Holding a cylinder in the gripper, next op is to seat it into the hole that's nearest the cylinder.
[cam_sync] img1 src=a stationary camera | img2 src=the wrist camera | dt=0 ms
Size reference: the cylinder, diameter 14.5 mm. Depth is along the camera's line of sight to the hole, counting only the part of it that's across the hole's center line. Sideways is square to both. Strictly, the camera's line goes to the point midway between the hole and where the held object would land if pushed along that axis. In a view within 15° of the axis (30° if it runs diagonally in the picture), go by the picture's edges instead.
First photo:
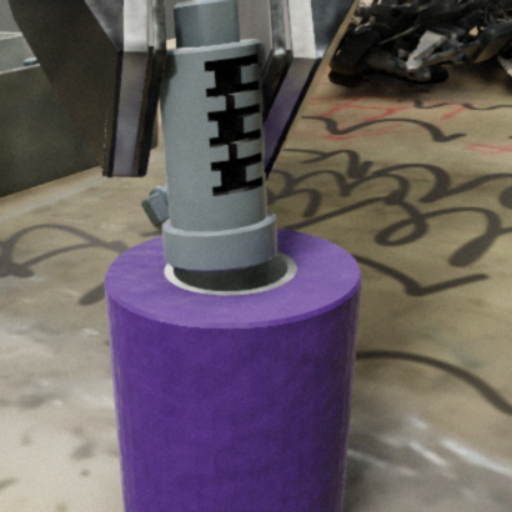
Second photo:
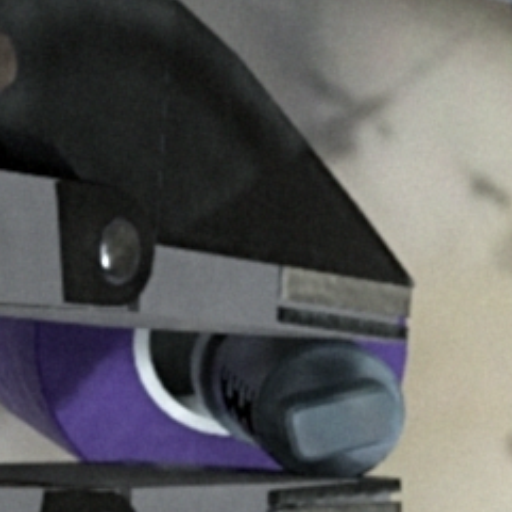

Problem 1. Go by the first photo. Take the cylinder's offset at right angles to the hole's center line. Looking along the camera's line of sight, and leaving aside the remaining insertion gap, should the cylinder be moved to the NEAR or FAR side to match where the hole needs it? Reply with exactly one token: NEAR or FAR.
FAR
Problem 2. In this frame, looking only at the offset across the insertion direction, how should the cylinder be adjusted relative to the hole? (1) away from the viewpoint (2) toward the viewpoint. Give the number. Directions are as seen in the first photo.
1
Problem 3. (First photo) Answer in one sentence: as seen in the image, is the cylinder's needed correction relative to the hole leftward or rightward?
Its needed correction is rightward.
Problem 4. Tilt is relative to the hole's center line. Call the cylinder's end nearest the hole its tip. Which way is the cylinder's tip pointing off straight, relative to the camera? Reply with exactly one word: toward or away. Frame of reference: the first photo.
toward
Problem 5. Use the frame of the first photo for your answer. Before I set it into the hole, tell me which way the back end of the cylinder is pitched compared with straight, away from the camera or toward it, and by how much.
Away from the camera by 6°
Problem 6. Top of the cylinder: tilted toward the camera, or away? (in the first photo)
Away
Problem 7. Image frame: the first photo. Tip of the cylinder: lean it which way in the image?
Left
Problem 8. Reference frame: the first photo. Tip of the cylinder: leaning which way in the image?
Right
